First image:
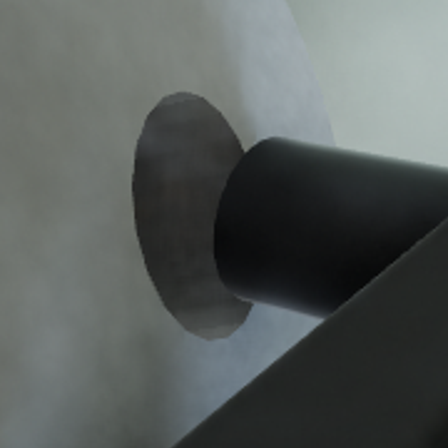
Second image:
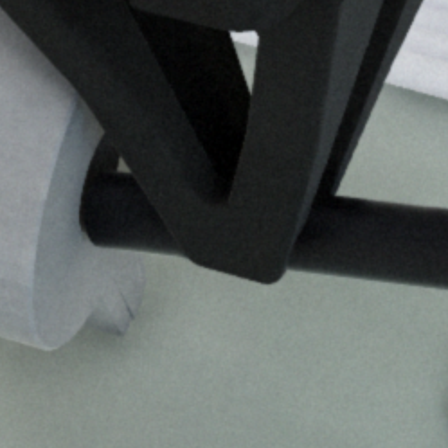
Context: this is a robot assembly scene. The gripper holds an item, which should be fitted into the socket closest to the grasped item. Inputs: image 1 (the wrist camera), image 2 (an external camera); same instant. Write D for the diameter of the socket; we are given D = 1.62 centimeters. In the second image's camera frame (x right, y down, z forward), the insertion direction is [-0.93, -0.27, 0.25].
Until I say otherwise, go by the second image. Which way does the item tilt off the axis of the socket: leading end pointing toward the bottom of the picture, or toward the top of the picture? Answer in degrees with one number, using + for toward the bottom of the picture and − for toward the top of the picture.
8
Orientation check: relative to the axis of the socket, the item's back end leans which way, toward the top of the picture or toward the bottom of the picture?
Up
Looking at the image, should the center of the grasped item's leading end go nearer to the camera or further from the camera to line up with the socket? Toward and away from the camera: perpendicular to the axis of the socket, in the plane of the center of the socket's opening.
Further
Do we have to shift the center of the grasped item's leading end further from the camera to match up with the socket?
Yes
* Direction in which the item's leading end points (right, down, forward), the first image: [-0.90, -0.15, 0.41]
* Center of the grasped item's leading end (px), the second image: x=106, y=209
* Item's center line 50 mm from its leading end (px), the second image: x=403, y=244
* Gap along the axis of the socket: 2.3 mm
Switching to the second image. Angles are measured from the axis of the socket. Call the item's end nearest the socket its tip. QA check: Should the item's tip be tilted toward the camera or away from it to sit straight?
The tip should be tilted 20° toward the camera.
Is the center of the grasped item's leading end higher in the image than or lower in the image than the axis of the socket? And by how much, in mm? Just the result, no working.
Lower, 4.0 mm
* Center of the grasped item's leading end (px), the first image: x=265, y=218
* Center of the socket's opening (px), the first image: x=205, y=213
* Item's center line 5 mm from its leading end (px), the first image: x=328, y=231
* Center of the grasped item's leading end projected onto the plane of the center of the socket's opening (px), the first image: x=235, y=223
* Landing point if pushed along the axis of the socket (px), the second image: x=91, y=205
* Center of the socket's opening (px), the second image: x=100, y=179
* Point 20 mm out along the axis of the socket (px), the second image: x=229, y=216
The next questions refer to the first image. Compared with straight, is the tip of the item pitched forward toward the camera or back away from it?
The tip is pitched back away from the camera.
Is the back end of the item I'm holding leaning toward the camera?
Yes.
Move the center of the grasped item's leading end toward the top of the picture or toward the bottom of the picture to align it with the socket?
Up
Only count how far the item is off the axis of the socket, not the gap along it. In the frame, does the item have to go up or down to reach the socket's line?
It has to go up in the frame.
